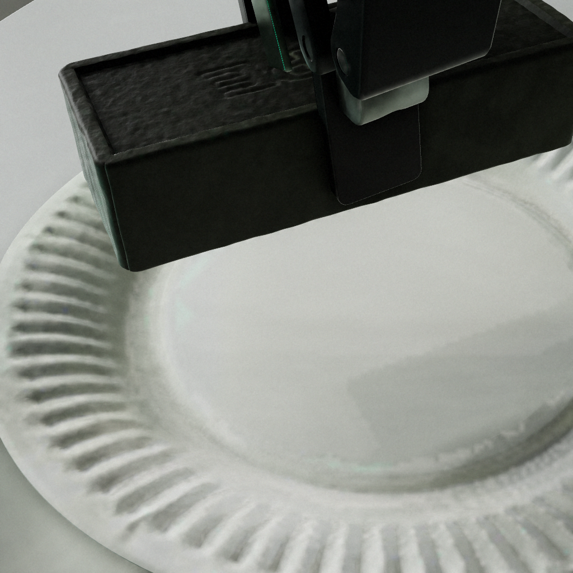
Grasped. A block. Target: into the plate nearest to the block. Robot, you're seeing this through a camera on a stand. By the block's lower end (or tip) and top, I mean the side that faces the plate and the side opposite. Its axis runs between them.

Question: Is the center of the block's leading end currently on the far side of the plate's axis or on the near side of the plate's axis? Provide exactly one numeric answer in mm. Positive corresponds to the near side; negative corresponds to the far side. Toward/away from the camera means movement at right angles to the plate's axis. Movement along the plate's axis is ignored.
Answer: 3.5
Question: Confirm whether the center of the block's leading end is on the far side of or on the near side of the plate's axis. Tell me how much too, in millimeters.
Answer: near side, 3.5 mm
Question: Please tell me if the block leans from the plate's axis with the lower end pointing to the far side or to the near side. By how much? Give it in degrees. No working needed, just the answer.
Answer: 0°
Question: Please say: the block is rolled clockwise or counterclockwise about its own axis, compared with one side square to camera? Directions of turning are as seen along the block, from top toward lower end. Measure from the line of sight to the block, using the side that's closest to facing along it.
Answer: counterclockwise
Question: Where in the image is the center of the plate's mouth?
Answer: (363, 261)
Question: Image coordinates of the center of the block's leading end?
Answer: (327, 156)
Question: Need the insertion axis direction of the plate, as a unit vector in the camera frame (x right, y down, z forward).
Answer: [0.05, 0.73, 0.69]
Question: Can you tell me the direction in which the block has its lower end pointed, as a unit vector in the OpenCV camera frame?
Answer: [0.05, 0.73, 0.69]
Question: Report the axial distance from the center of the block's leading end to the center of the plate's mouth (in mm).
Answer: 41.1 mm
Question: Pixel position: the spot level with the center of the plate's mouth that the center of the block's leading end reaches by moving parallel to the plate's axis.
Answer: (329, 269)
